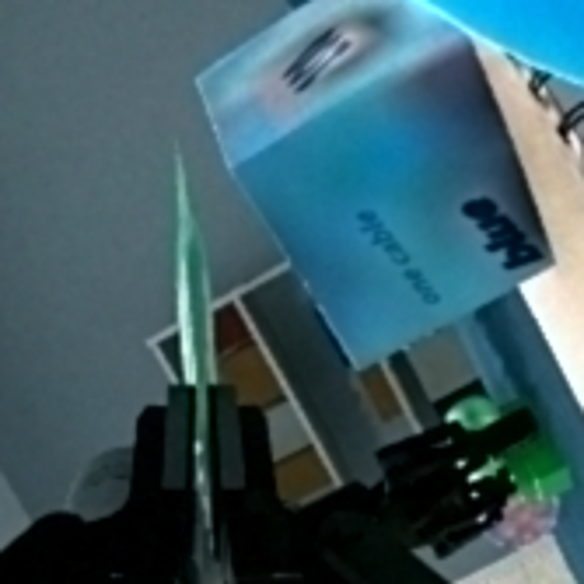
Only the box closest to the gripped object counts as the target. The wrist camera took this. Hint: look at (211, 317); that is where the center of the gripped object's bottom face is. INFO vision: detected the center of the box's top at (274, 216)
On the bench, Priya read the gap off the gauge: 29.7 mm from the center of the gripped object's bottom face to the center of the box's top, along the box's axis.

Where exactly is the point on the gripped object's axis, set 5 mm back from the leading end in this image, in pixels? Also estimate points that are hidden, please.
(194, 319)
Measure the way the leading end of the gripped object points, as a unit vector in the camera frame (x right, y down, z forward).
[1.00, -0.08, -0.03]
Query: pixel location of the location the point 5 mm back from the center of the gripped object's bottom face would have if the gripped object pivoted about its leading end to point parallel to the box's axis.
(196, 325)
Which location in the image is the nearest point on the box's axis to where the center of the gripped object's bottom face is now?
(186, 267)
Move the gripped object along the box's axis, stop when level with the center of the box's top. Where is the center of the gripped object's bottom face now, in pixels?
(301, 266)
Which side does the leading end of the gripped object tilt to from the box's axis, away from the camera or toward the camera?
away
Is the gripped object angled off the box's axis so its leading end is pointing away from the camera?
yes
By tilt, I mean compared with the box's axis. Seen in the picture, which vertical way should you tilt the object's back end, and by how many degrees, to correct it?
Down, 25.0°
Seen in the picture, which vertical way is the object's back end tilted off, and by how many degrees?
Up, 25.0°
